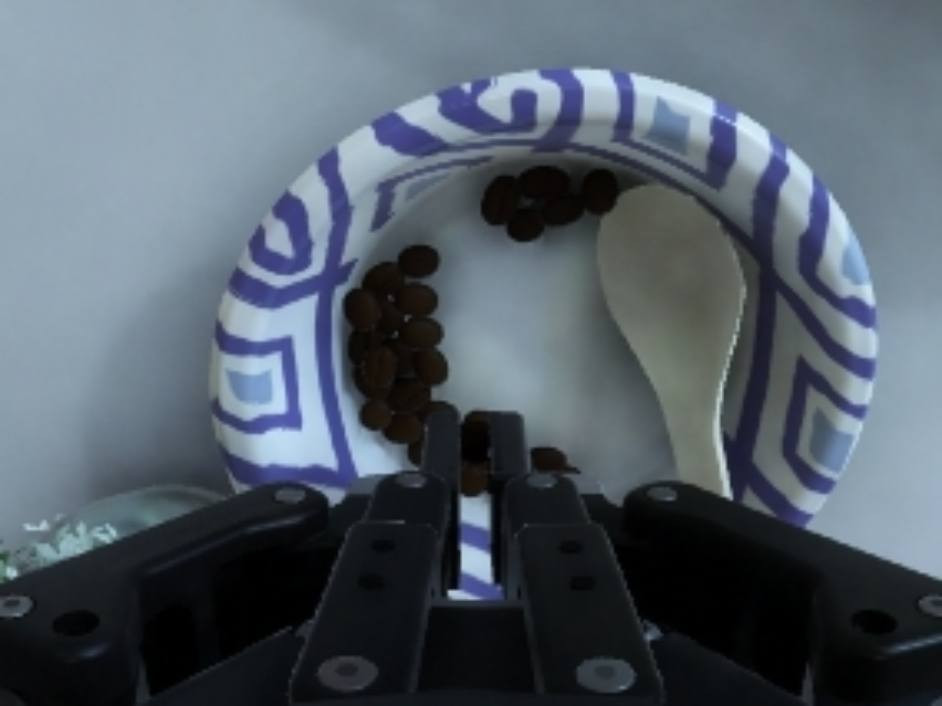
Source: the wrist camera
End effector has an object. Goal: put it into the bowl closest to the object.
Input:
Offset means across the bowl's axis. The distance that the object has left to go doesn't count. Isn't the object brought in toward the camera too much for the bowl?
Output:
Yes

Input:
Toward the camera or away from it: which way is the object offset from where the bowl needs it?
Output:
Toward

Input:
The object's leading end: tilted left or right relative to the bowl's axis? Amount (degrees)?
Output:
Unclear from this view: probably between 30° left and 0°. I'd look again from closer, or from another side.

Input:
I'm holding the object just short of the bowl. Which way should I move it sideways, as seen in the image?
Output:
Right.

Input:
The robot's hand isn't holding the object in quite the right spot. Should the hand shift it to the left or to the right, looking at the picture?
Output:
It should shift it to the right.

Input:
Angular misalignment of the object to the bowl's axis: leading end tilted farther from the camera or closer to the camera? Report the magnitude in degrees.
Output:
Unclear from this view: probably between 8° farther and 38° farther. A closer look or another angle would help.
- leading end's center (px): x=475, y=438
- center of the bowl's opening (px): x=556, y=422
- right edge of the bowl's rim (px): x=844, y=377
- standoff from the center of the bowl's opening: 7.2 mm
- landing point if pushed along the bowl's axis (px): x=474, y=419
